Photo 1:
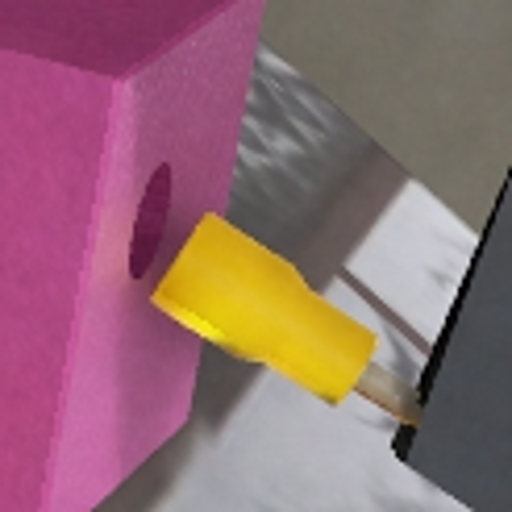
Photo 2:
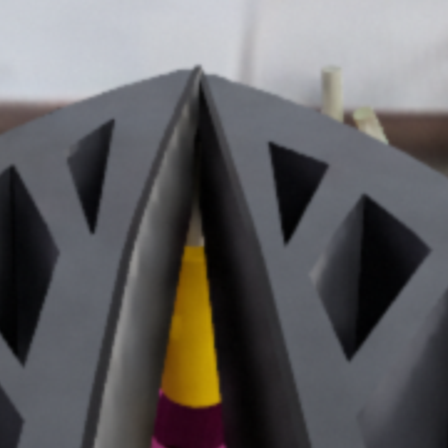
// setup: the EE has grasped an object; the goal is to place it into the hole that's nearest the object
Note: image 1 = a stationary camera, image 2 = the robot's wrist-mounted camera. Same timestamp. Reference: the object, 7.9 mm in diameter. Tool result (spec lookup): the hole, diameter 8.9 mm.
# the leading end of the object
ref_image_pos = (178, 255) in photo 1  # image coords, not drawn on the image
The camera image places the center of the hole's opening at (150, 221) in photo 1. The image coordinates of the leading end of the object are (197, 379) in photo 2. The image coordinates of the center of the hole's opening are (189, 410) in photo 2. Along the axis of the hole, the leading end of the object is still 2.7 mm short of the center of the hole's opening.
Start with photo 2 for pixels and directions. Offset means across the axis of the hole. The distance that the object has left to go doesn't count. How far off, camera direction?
1.9 mm too far from the camera.
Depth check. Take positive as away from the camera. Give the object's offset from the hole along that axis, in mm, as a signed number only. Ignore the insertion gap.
+1.9
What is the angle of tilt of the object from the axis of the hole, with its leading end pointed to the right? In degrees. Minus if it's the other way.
13
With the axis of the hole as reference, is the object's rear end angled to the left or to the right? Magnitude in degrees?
13° left
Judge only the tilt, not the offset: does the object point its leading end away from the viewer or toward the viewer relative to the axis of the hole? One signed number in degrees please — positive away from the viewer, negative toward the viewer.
-19
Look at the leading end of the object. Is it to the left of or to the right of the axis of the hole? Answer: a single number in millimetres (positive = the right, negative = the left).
0.0
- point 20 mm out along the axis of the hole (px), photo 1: (408, 290)
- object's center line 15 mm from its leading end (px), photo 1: (349, 367)
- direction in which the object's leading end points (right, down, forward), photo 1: [-0.84, -0.54, 0.05]
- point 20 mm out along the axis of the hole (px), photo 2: (218, 297)
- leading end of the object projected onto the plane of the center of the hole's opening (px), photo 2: (193, 393)
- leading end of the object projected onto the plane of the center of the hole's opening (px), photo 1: (144, 246)
